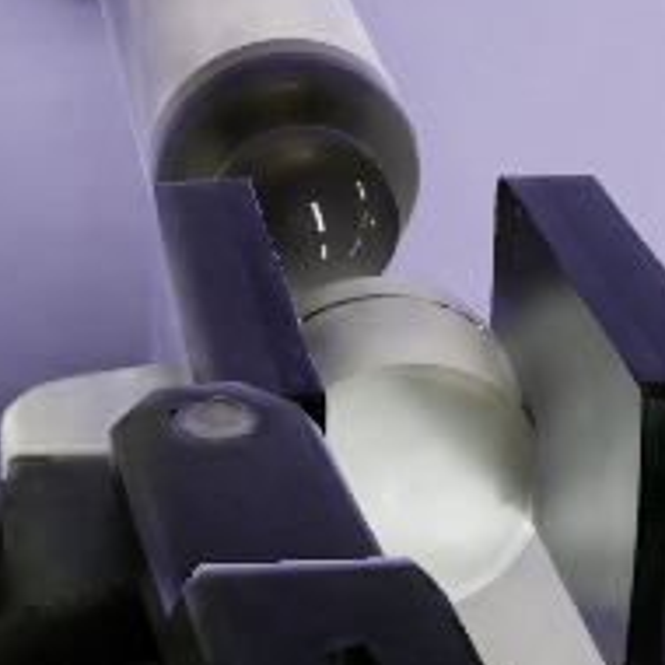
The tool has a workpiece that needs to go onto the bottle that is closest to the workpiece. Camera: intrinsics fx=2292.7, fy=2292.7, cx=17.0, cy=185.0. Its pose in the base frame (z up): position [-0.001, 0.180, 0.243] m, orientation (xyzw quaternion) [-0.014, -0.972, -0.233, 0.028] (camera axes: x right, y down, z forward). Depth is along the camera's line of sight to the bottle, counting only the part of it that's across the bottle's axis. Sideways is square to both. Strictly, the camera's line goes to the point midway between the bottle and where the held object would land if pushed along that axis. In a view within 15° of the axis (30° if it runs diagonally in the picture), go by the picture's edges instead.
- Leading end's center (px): x=367, y=402
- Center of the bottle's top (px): x=306, y=234
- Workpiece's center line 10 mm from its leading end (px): x=393, y=469
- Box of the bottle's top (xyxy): [212, 149, 400, 315]
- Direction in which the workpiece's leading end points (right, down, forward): [-0.04, -0.40, 0.92]

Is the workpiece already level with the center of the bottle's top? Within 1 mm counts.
No
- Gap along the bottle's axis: 24.2 mm
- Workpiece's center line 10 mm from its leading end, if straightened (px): x=395, y=476
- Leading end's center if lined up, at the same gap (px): x=361, y=384

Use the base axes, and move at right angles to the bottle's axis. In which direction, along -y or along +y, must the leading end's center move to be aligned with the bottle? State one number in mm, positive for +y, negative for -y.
-1.6

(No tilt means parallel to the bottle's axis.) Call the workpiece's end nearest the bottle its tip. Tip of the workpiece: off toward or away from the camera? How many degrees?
Away, 4°

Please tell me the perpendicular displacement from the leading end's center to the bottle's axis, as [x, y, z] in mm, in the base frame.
[0.6, -1.6, 0.0]

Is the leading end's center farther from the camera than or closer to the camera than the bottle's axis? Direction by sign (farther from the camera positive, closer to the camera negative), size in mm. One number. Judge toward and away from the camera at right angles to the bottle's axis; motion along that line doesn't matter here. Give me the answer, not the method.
1.7

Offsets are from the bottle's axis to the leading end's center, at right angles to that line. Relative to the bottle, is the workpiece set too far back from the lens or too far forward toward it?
Too far back from the lens, 1.7 mm.

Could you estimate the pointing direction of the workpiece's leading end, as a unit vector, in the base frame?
[-0.02, 0.06, -1.00]

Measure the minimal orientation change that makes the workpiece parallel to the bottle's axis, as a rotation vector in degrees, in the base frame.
[-4, -1, 0]
